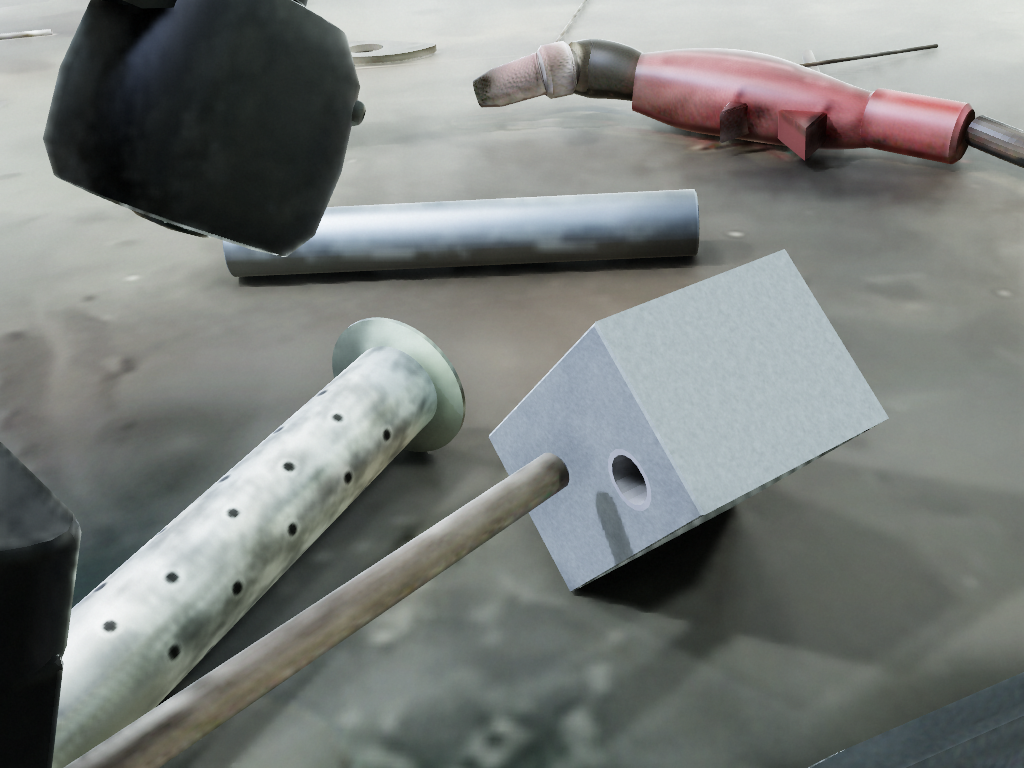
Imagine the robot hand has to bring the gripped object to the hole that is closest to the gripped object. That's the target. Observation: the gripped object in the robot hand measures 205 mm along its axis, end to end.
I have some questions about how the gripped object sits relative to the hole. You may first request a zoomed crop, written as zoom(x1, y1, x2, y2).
zoom(440, 320, 700, 580)
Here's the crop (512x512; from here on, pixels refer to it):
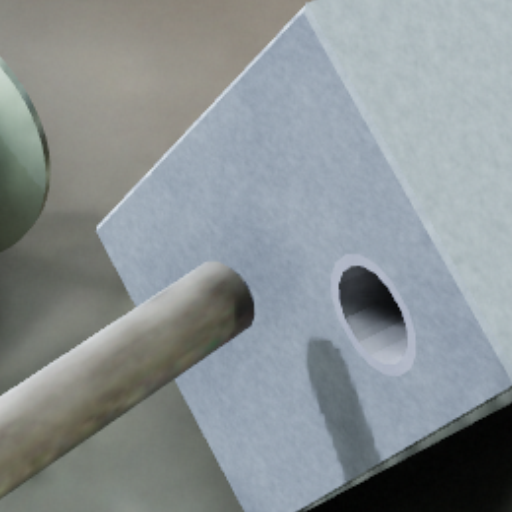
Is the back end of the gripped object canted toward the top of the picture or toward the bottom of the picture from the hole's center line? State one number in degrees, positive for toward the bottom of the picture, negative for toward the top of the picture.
8.7
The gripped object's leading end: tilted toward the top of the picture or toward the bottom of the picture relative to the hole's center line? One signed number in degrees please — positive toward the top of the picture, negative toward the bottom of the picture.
8.7
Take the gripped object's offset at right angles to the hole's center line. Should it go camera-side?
Yes.
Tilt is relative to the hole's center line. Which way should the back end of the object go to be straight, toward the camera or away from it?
Away from the camera, by 6.5°.
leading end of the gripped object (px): x=231, y=292
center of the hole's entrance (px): x=372, y=315
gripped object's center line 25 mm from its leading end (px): x=34, y=430
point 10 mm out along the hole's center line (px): x=285, y=357
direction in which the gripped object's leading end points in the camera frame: [0.69, -0.43, 0.58]
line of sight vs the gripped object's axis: 54.7 degrees
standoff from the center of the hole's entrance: 7.4 mm
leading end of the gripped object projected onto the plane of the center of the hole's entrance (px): x=293, y=263
